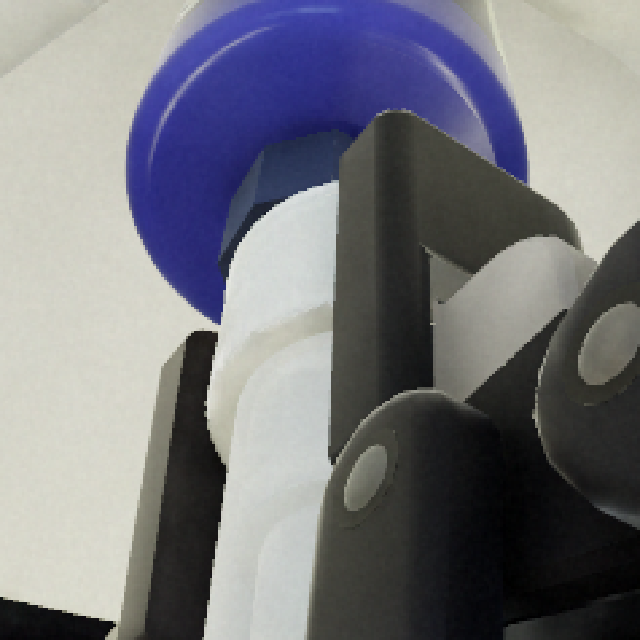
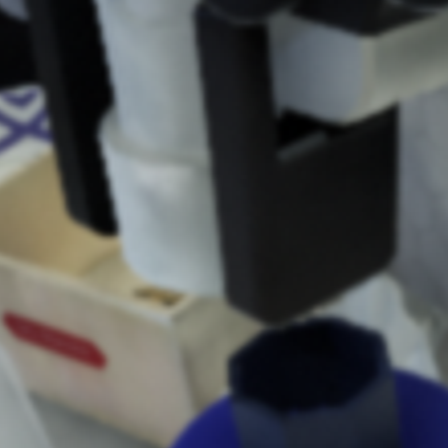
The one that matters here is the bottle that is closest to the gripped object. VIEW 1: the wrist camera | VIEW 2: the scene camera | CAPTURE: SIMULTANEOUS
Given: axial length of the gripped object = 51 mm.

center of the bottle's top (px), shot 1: (318, 276)
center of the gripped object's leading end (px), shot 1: (373, 301)
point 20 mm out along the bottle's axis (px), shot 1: (308, 389)
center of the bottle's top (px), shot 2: (308, 365)
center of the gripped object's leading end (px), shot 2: (234, 232)
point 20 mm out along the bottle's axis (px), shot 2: (283, 231)
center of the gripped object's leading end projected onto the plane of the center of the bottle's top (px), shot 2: (257, 336)
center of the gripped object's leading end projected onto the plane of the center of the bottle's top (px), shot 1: (374, 215)
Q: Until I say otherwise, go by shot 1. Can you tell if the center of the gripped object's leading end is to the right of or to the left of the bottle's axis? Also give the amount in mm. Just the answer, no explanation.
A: right, 5.7 mm
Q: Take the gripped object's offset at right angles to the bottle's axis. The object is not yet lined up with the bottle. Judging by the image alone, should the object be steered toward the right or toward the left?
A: Toward the left
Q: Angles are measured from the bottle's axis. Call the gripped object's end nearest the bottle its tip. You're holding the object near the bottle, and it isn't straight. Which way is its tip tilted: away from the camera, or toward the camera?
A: toward
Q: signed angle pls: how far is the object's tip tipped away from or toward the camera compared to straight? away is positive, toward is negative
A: -5°
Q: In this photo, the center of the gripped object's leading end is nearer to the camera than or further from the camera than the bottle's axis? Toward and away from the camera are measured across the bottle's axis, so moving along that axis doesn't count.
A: nearer
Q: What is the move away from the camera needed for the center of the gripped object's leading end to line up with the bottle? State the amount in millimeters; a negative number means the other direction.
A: 8.1
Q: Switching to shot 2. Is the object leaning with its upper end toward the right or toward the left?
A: Its upper end is leaning toward the right.
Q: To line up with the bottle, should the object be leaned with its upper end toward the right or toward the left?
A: Its upper end should be leaned toward the left.
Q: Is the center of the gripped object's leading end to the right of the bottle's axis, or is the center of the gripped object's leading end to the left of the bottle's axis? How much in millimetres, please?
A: left, 5.7 mm
